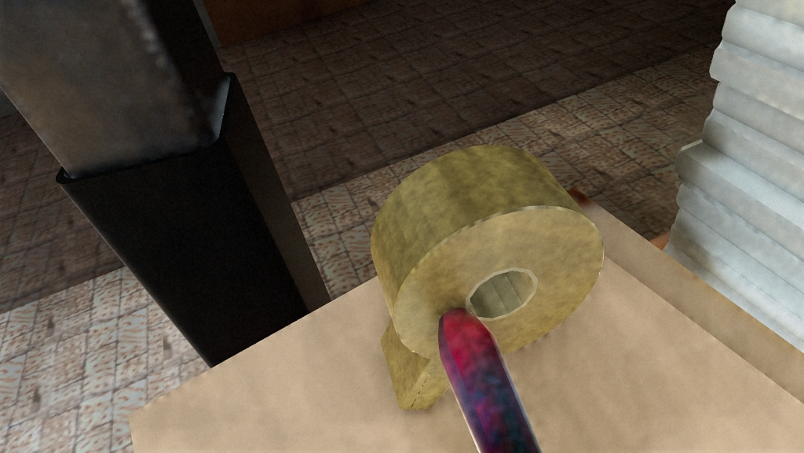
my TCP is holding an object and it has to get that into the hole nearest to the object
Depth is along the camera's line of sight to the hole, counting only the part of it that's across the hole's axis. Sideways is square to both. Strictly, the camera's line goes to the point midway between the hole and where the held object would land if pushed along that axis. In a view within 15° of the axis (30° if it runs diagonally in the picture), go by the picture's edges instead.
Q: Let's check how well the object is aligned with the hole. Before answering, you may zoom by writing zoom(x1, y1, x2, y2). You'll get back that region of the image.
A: zoom(260, 163, 550, 453)
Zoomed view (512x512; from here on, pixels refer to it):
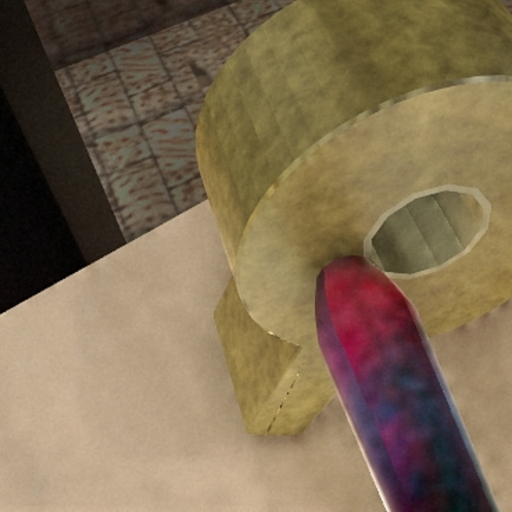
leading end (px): x=344, y=274
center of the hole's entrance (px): x=427, y=234
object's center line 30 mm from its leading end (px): x=413, y=439
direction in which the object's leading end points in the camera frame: [-0.26, -0.65, 0.71]
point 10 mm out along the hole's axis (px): x=452, y=280
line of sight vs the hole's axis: 56 degrees
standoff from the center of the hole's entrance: 1.1 mm
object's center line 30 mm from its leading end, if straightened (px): x=415, y=437
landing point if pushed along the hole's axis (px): x=341, y=269
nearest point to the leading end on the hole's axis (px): x=430, y=238
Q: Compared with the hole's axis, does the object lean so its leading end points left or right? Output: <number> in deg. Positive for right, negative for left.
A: 1
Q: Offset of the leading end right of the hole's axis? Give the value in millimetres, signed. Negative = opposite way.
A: -15.4
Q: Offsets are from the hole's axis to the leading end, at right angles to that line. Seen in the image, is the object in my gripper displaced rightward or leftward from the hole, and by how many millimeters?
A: Leftward, 15.4 mm
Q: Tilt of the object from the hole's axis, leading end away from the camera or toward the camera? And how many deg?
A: toward, 1 degree
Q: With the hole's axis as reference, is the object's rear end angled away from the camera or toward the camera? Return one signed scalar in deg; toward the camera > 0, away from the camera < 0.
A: -1
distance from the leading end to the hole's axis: 15.5 mm
